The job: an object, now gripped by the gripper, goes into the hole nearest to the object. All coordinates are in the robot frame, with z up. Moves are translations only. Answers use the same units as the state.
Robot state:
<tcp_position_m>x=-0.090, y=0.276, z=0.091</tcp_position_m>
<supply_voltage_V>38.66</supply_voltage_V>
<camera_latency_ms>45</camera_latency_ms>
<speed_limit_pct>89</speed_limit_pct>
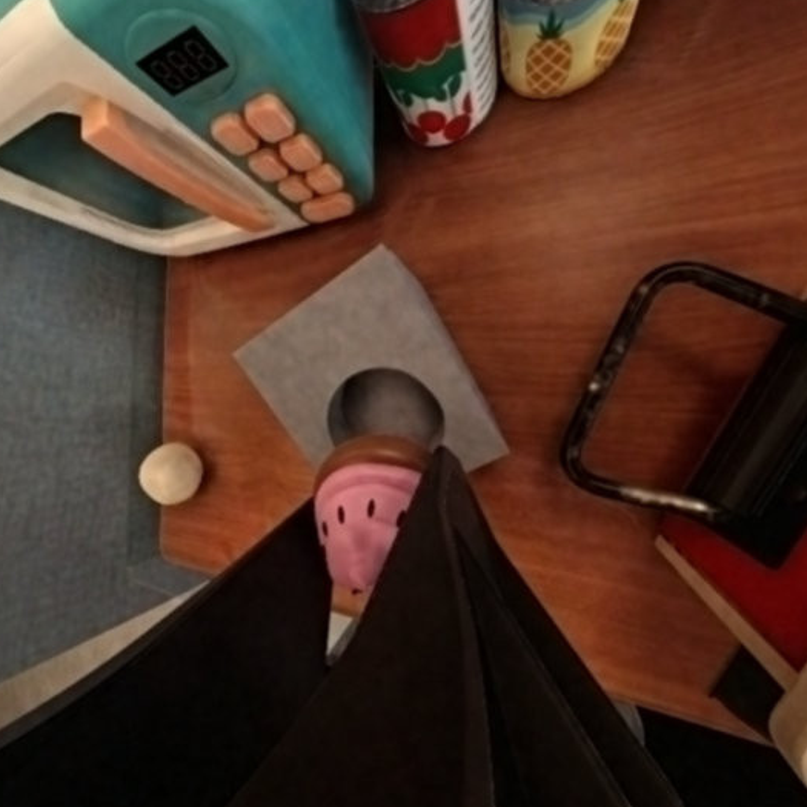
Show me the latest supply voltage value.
38.66 V
